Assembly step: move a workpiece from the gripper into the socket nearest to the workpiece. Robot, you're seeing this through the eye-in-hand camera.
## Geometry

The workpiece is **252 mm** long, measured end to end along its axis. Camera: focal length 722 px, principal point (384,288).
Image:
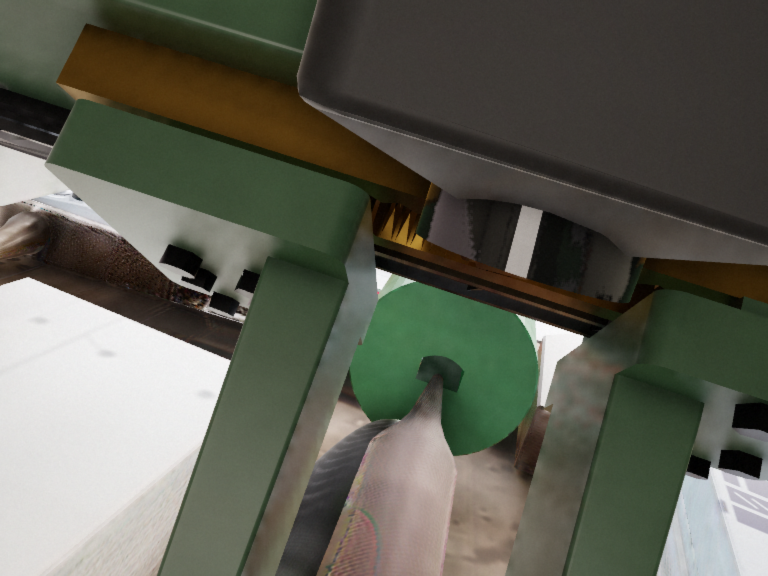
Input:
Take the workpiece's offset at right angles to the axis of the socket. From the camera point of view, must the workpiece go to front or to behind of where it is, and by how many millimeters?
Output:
To front, 1.6 mm

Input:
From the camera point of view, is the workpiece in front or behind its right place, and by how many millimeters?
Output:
Behind, 1.6 mm

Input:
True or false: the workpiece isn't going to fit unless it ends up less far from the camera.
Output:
True
